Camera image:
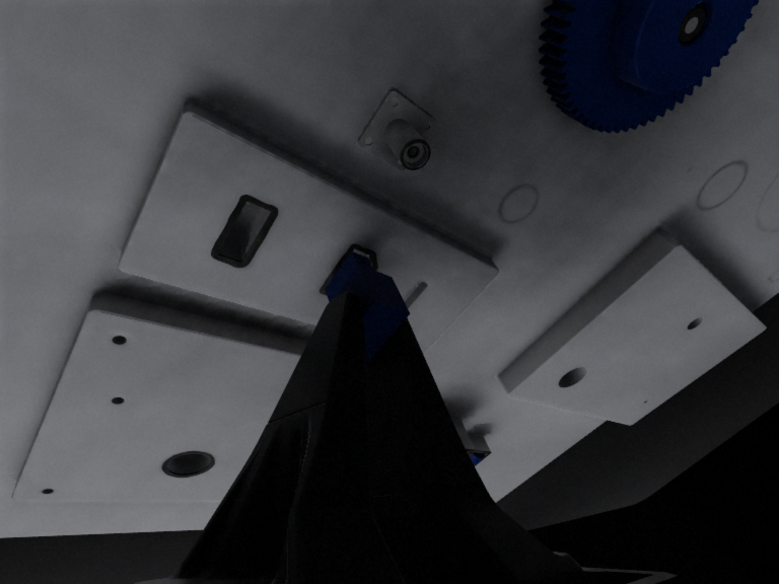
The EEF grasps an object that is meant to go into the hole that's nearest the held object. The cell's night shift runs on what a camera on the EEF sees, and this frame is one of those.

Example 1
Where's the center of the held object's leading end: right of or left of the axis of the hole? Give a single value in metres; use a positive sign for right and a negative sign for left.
-0.0008
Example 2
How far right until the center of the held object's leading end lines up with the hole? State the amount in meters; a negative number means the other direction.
0.0008
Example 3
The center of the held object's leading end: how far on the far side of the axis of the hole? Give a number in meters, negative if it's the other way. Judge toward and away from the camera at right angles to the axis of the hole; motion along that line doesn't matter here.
-0.0039
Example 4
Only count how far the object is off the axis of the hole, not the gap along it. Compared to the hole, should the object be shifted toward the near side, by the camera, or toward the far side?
Toward the far side, 3.9 mm.
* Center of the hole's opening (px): (351, 274)
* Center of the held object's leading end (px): (348, 274)
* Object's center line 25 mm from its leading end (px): (370, 330)
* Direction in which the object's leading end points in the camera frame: [-0.31, -0.65, 0.70]
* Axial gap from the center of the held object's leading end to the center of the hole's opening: 0.0038 m
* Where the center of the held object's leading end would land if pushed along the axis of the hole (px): (346, 267)
